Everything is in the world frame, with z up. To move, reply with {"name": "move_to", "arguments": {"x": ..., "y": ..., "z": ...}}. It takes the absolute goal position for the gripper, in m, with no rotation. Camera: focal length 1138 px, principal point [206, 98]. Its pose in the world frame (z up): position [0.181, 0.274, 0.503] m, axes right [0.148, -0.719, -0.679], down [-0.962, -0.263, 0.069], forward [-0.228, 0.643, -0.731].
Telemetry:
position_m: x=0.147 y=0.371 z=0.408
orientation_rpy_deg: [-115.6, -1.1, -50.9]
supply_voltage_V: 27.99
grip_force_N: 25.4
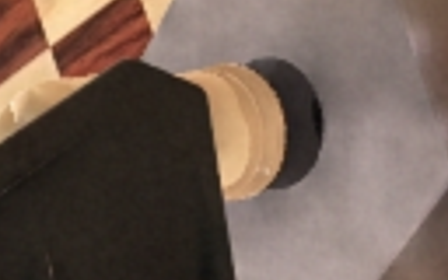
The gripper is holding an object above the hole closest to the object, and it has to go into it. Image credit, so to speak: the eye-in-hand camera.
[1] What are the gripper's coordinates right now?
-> x=0.147 y=0.371 z=0.408
